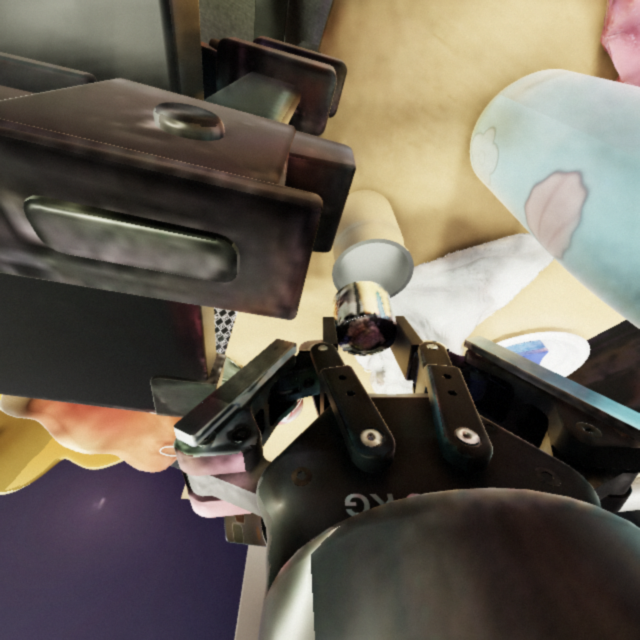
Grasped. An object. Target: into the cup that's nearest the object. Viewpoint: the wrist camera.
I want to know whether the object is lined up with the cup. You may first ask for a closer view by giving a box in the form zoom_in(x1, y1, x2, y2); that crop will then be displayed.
zoom_in(240, 200, 440, 400)
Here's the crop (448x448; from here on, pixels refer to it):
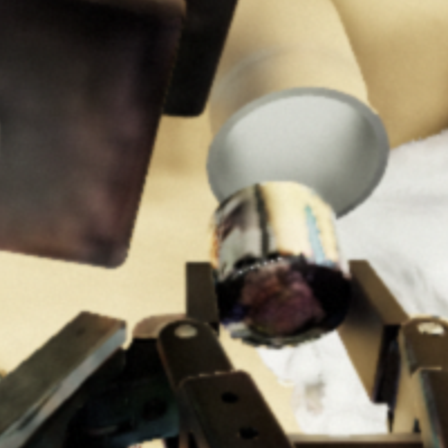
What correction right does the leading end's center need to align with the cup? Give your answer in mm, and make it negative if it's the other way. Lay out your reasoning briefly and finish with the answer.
Leading end at (270,231), cup at (296,165)
Gap along the axis ≈ 27.7 mm
Pushed straight in, it lands at (263,171)
Its miss has a component of 33.0 px left
Scale that way ≈ 3.16 px/mm
Offset = 33.0 / 3.16 = 10.4 mm
Final answer: 10.4
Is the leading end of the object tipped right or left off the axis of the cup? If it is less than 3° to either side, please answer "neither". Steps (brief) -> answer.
Leading end at (270,231)
30 mm back along its center line: (281,308)
If it were straight, that would be at (279,312)
The difference has a component of 2.6 px right
At about 3.89 px/mm, that's 2.6 / 3.89 = 0.7 mm
Its back end leans asin(0.7 / 30) = 1° that way, so its leading end points left
Final answer: neither
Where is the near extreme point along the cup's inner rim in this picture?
(288,96)
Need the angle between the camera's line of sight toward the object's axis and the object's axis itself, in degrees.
42°
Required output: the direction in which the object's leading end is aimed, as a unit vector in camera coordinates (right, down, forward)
[0.01, -0.70, 0.71]
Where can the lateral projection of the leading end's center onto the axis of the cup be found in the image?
(306,226)
